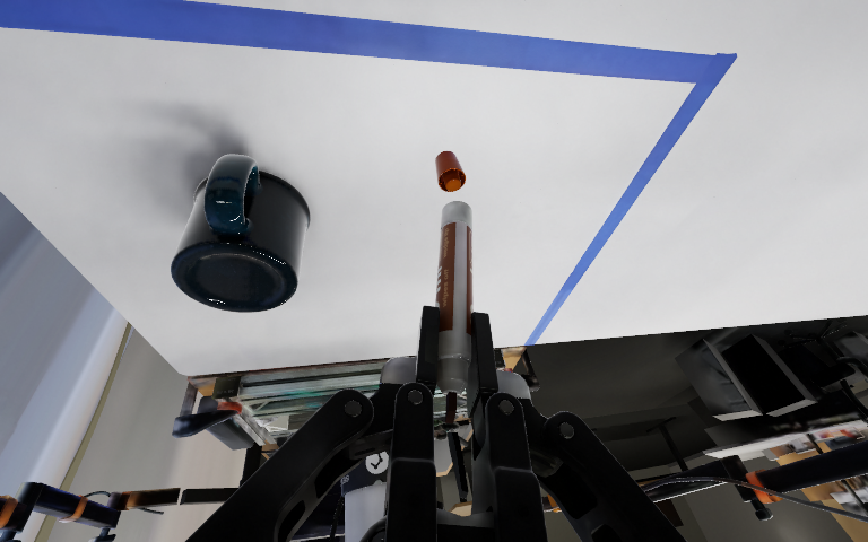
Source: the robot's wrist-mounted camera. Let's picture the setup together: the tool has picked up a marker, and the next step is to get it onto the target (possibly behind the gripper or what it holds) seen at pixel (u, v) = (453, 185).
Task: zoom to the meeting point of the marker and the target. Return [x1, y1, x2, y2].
[410, 120, 550, 260]
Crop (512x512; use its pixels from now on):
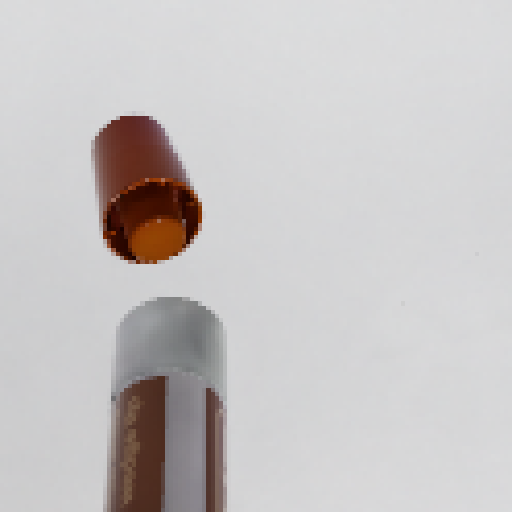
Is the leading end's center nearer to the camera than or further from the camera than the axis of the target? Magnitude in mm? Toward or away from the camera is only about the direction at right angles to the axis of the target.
Nearer, 4 mm
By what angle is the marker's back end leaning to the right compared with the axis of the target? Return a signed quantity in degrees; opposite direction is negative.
-12
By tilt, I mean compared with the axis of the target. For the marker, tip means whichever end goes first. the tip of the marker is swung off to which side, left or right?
right
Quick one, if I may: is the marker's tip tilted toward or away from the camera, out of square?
Away
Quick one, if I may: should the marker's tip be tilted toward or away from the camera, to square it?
Toward
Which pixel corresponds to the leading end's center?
(170, 340)
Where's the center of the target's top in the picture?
(158, 241)
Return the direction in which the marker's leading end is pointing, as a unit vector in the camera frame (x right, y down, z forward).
[0.06, -0.77, 0.64]
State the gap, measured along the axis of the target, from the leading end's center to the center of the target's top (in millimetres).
29 mm
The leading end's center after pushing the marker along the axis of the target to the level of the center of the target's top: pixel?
(136, 226)
